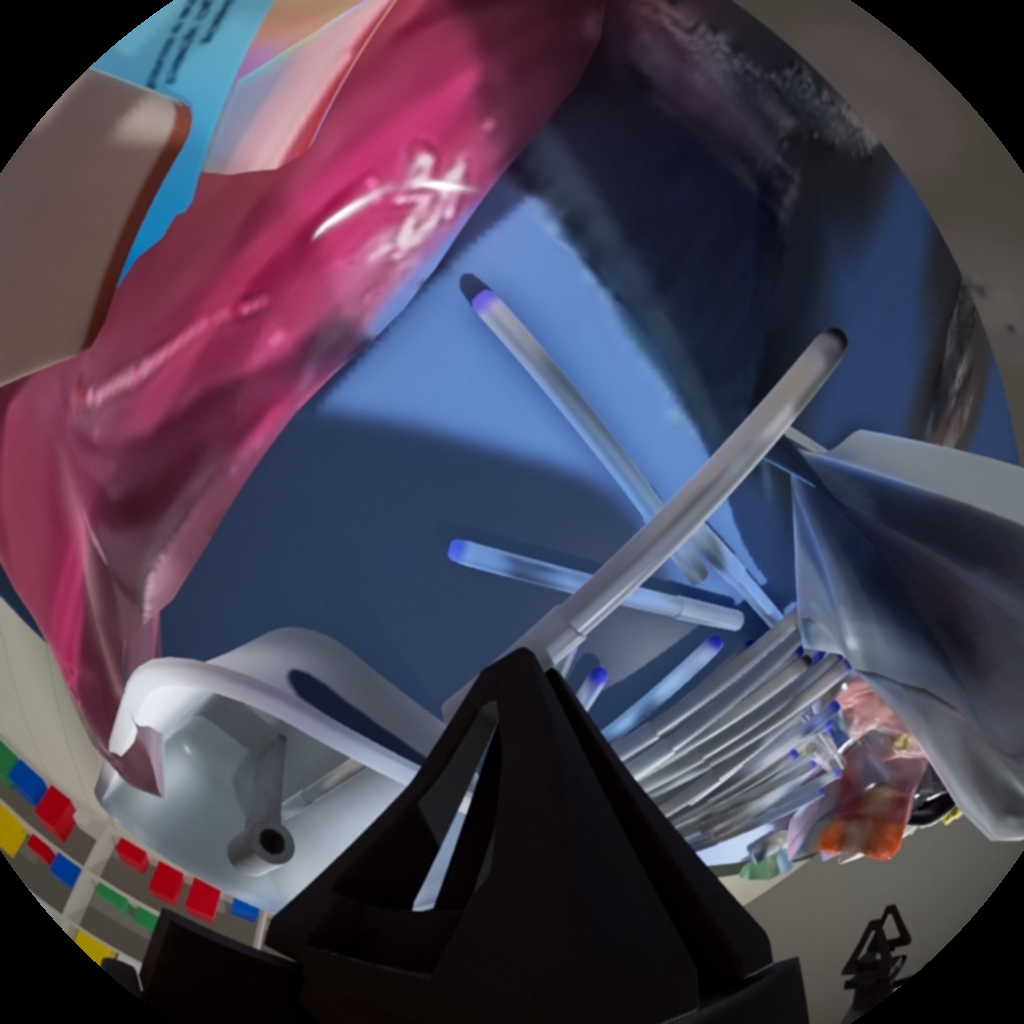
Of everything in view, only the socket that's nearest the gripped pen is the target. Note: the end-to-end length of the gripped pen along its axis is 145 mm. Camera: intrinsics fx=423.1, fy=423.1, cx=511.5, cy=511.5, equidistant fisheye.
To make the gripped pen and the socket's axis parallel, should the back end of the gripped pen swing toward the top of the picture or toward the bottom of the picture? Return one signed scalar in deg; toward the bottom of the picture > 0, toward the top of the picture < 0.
0
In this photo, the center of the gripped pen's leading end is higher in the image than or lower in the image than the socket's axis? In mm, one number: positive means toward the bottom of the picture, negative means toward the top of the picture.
+4.6
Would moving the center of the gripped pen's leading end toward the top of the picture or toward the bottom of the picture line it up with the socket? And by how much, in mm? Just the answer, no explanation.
Up, 4.6 mm
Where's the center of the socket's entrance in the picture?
[272, 841]
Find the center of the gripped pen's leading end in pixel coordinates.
[452, 720]
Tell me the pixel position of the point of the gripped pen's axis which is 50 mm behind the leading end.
[596, 598]
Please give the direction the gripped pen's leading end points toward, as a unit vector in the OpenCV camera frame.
[-0.70, 0.70, 0.14]
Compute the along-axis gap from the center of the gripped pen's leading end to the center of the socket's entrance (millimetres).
129.1 mm
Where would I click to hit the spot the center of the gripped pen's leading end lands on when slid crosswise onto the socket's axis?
[459, 714]
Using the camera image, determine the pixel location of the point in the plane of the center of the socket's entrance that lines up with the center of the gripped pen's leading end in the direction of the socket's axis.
[264, 846]
